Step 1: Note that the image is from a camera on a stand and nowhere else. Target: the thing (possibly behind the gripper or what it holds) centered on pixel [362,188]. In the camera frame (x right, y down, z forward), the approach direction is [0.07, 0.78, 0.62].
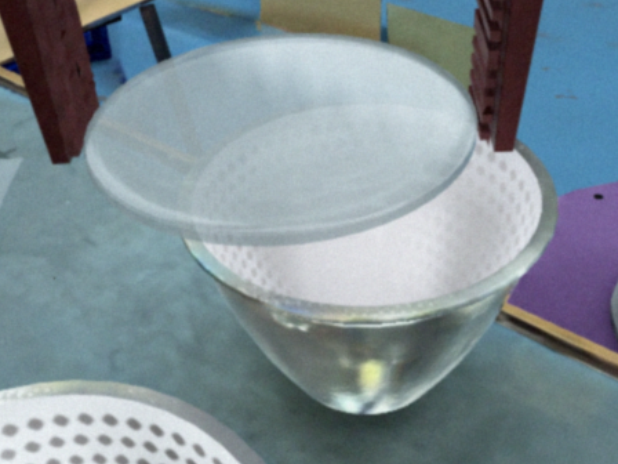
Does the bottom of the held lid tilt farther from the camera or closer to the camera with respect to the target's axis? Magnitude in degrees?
0°
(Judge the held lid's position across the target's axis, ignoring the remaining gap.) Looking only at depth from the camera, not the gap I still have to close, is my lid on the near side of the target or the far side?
It's on the far side.
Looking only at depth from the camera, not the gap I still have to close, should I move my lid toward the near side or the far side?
Toward the near side.
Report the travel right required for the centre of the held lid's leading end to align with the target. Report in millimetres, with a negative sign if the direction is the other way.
17.1
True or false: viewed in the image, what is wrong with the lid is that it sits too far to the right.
False
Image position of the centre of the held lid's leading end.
(279, 126)
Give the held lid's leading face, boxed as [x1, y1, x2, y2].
[86, 42, 477, 246]
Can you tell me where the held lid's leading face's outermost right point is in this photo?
(474, 115)
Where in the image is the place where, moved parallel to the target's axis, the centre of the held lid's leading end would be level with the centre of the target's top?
(280, 146)
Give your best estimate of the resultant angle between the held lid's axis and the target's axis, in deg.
0°
